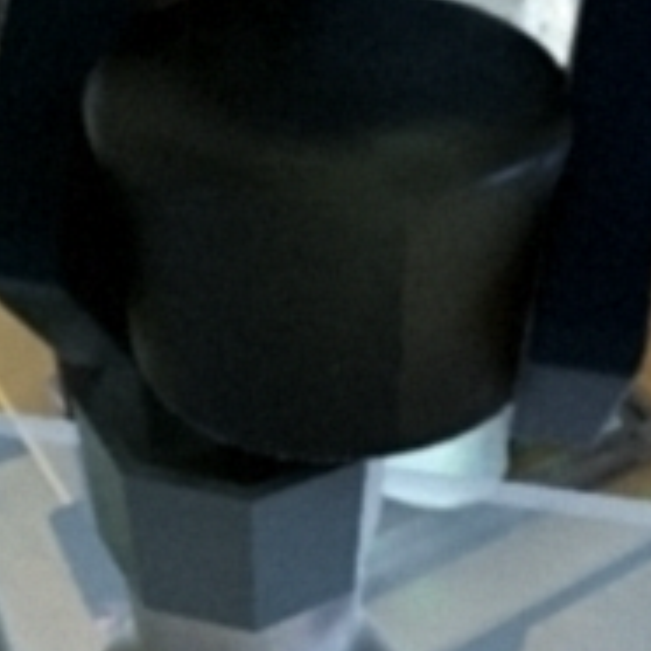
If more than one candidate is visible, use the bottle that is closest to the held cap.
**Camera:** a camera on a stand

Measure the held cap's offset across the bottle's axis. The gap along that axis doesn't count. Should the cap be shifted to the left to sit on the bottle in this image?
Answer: Yes
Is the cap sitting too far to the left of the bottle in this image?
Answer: No
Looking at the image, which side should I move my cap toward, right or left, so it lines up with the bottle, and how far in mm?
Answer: Left, 8.0 mm
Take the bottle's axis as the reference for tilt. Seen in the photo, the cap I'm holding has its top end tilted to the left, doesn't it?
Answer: Yes
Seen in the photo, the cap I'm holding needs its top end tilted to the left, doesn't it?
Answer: No
